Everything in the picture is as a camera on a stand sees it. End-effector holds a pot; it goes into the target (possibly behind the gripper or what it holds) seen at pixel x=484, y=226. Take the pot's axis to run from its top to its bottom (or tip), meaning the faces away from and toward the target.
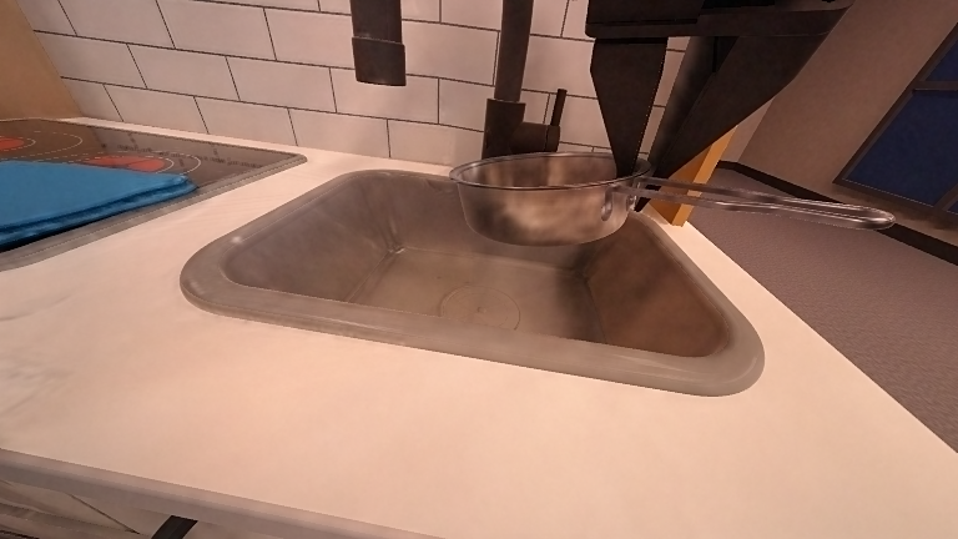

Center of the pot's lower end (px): (541, 218)
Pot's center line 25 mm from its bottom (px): (542, 173)
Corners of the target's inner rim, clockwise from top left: (172, 273), (365, 167), (631, 204), (779, 373)
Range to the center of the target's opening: 17.5 cm
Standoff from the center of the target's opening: 10 mm
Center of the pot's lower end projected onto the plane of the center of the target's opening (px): (537, 234)
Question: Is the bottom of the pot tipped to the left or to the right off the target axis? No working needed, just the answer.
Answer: Right
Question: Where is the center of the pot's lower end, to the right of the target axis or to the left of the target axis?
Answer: Right
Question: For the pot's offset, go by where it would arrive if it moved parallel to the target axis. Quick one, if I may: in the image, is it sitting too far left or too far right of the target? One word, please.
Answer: right
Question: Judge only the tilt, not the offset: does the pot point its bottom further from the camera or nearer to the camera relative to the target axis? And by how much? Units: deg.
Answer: Nearer, 4 degrees
